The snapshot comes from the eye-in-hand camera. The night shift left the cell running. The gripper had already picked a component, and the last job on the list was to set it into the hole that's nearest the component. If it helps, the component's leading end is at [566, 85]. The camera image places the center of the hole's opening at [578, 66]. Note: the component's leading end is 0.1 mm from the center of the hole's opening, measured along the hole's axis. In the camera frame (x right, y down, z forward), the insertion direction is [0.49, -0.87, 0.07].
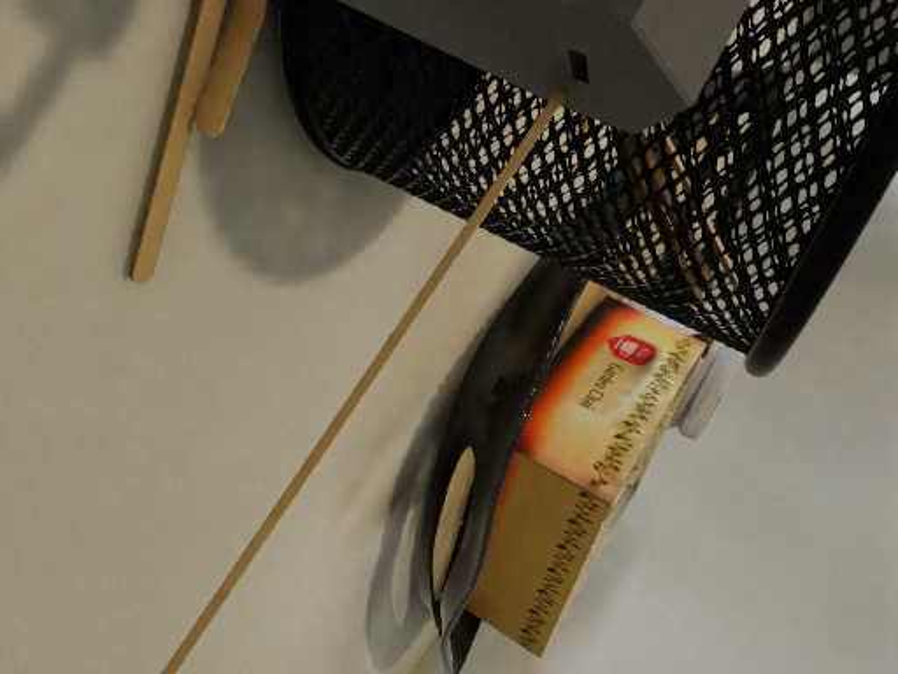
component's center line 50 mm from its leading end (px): [308, 467]
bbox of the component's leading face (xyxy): [557, 75, 576, 95]
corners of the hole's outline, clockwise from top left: [567, 48], [585, 54], [589, 84], [572, 77]
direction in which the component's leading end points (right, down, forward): [0.56, -0.83, 0.06]
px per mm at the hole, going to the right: 9.7
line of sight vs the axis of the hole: 65 degrees
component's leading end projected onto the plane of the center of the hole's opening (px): [567, 84]
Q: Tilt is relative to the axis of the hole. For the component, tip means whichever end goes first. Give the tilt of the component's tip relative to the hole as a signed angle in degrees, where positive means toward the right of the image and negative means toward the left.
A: +5°
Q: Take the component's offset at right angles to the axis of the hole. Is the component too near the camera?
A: No
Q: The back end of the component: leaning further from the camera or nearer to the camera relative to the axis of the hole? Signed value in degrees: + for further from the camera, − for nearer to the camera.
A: 1
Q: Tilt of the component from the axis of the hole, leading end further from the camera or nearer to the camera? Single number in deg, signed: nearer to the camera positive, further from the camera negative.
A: 1
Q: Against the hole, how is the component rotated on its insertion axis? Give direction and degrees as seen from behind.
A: Clockwise 21°
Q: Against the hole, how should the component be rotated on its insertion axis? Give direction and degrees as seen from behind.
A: Anticlockwise 21°
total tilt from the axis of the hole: 5 degrees
